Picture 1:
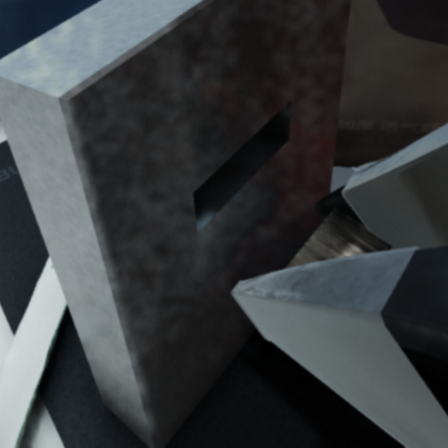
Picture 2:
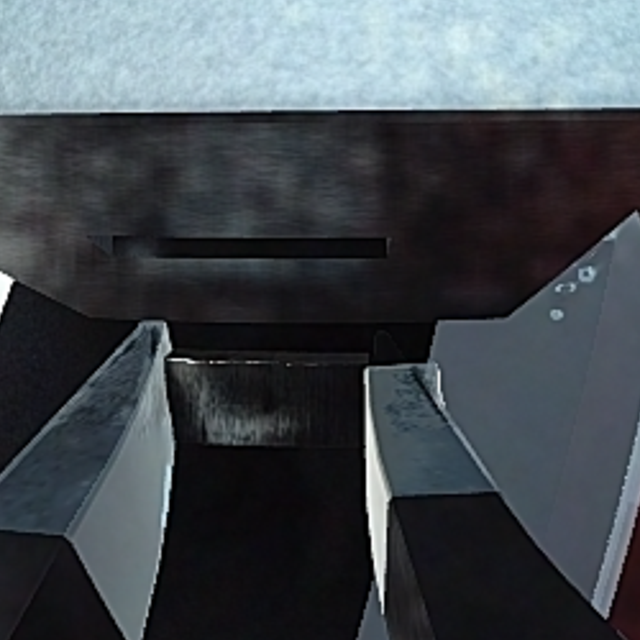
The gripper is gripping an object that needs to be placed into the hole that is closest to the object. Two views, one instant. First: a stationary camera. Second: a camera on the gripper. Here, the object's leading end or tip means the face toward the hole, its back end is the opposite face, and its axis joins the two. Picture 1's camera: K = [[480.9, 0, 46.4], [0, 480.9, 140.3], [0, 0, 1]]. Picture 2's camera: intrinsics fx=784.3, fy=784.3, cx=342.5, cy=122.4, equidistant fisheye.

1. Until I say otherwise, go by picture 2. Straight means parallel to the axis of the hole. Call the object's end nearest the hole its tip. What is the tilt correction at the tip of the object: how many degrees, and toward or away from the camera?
19° away from the camera

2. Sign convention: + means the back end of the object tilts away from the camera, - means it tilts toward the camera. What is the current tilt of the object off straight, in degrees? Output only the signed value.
+19

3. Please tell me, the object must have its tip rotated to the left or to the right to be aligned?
To the right.

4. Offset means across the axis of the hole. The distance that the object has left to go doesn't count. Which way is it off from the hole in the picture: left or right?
Right

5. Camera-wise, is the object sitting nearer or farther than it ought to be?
farther

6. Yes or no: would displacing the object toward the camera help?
Yes

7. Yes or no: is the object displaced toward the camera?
No
